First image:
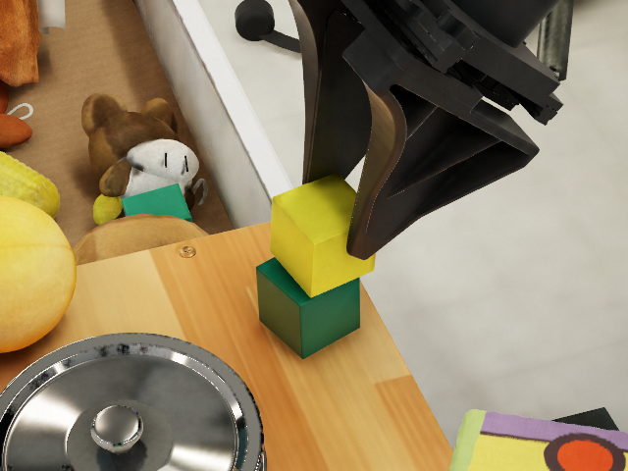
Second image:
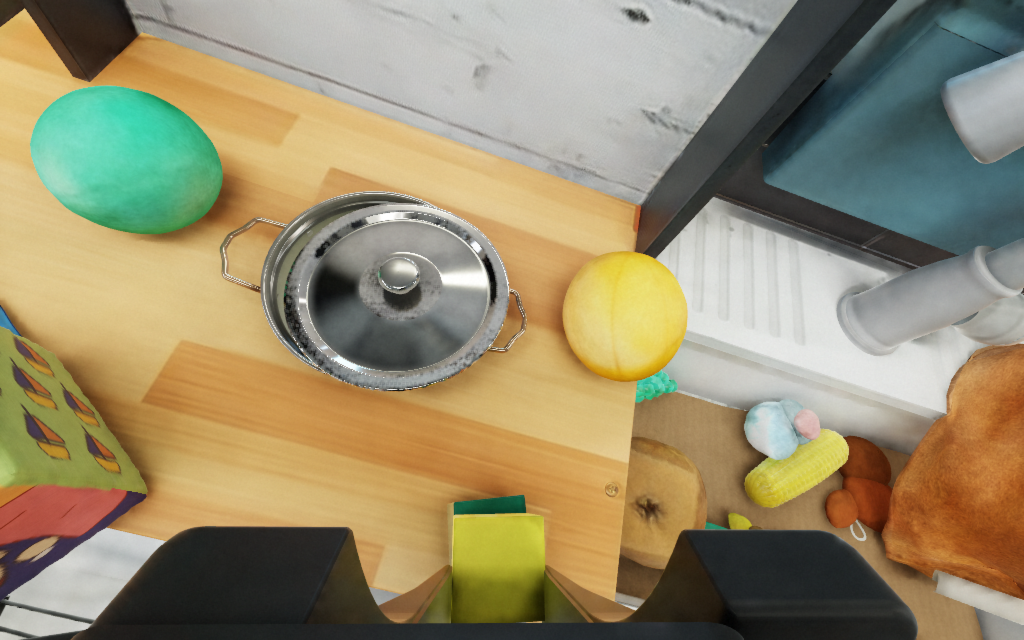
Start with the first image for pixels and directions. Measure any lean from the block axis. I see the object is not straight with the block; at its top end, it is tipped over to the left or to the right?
It is tipped to the right.
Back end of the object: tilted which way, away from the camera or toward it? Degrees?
Toward the camera, 3°
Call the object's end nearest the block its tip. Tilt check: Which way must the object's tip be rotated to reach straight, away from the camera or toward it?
The tip must be rotated 3° toward the camera.
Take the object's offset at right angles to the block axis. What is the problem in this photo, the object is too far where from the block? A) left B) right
B
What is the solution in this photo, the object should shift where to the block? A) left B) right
A
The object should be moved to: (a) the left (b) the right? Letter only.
a
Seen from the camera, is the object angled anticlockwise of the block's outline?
No
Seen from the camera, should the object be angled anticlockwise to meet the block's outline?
Yes
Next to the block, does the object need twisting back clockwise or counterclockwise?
counterclockwise
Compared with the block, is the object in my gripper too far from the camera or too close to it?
It's too far from the camera.
